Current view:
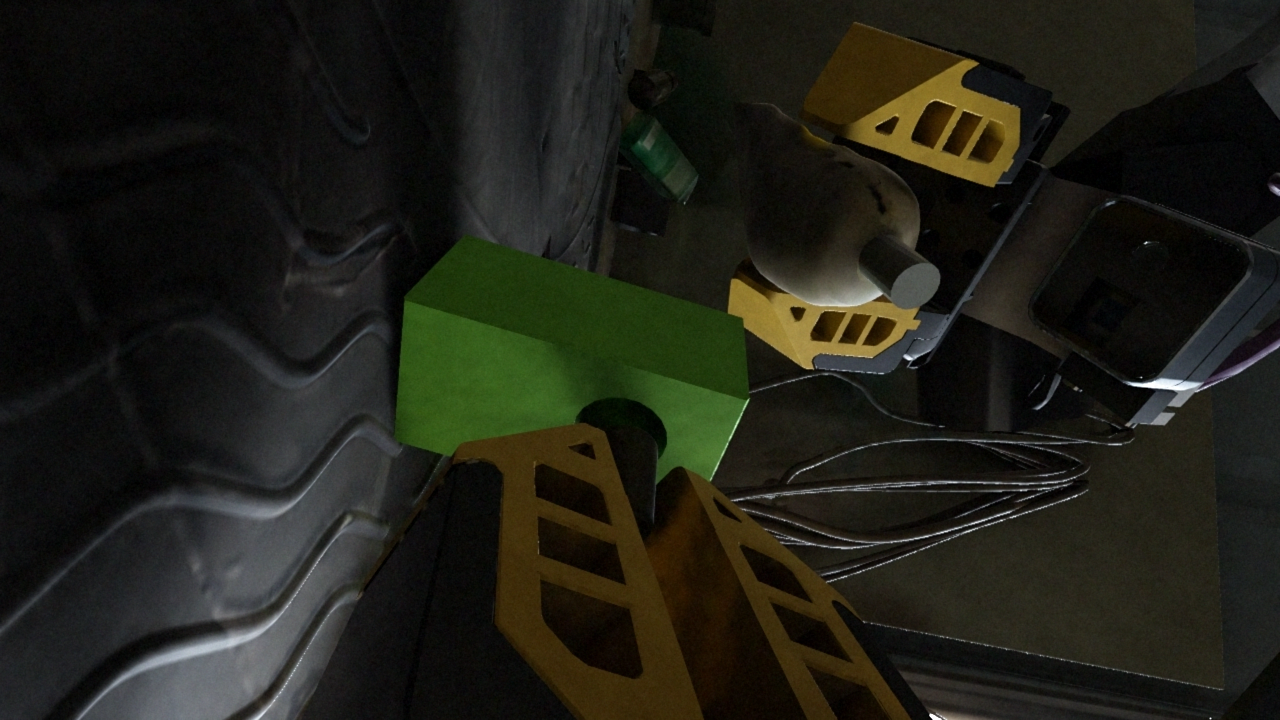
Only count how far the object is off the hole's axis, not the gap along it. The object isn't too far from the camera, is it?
No, it isn't.
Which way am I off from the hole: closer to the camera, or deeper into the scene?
Closer to the camera.
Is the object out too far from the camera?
No
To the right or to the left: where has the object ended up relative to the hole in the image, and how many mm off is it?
To the right, 0.9 mm
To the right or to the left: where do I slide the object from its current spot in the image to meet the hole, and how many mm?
To the left, 0.9 mm
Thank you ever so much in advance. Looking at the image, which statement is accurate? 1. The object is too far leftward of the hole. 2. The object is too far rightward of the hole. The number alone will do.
2
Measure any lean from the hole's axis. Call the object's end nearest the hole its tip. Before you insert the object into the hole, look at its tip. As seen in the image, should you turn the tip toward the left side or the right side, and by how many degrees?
The right side, 6 degrees
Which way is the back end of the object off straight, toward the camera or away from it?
Away from the camera, by 8°.
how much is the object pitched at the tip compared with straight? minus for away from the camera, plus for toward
+8°
